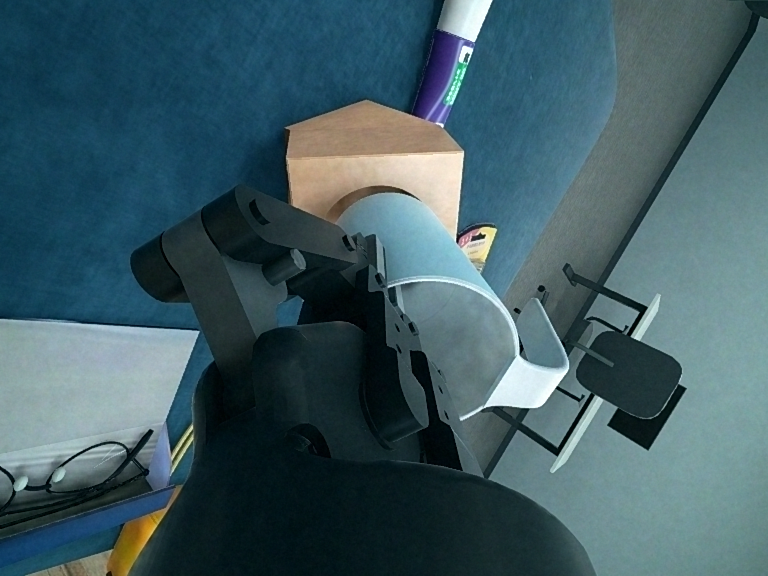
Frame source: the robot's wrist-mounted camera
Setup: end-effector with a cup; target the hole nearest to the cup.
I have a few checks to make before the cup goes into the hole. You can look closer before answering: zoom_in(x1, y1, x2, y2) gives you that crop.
zoom_in(290, 110, 510, 330)
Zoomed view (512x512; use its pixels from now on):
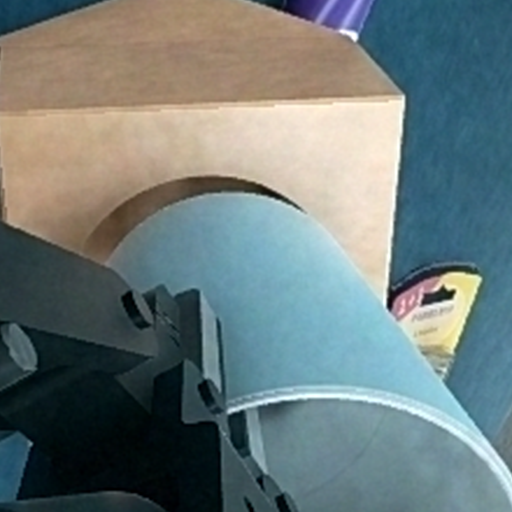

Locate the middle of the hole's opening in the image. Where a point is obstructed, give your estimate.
[204, 307]

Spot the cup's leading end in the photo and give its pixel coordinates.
[224, 315]

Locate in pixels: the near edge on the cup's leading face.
[192, 195]

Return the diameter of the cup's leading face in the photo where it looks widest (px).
263 px

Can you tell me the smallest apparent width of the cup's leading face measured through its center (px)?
232 px

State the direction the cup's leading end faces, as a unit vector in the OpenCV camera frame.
[-0.12, -0.53, 0.84]

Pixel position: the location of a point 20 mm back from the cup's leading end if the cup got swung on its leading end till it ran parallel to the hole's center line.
[235, 356]

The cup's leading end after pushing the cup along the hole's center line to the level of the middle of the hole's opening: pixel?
[217, 291]

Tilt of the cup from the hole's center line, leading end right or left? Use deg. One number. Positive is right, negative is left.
0

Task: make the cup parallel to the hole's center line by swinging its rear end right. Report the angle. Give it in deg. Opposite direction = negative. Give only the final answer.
0

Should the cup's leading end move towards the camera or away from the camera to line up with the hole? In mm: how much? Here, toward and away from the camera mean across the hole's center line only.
Away, 3.5 mm

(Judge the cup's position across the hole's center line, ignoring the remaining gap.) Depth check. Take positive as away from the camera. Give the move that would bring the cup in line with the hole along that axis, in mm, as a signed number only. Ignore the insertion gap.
+3.5

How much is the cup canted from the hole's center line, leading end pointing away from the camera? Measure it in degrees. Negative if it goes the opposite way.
0
